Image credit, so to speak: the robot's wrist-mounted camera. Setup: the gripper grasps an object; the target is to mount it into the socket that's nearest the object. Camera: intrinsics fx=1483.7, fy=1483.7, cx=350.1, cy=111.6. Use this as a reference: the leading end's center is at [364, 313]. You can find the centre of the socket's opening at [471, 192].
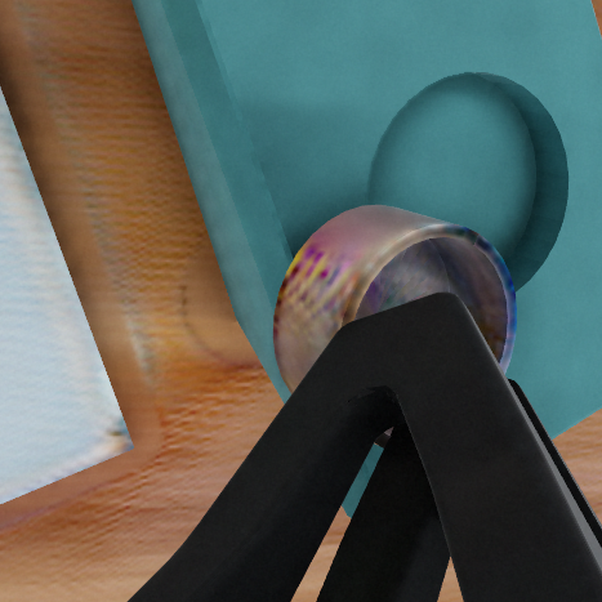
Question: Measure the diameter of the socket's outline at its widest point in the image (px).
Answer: 242

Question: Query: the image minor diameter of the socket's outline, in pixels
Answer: 199

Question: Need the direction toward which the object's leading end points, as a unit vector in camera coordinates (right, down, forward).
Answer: [-0.60, -0.13, 0.79]

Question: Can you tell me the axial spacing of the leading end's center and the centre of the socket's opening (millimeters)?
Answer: 9

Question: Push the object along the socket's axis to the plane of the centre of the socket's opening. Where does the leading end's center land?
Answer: [329, 298]

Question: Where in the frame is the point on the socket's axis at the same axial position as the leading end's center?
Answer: [510, 202]

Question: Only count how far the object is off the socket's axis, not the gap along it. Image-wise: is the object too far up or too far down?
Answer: Too far down

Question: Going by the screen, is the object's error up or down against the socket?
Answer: The error is down on the screen.

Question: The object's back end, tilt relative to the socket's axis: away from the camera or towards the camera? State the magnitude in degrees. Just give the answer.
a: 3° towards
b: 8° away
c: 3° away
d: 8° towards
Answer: b

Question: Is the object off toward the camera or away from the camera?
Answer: toward the camera
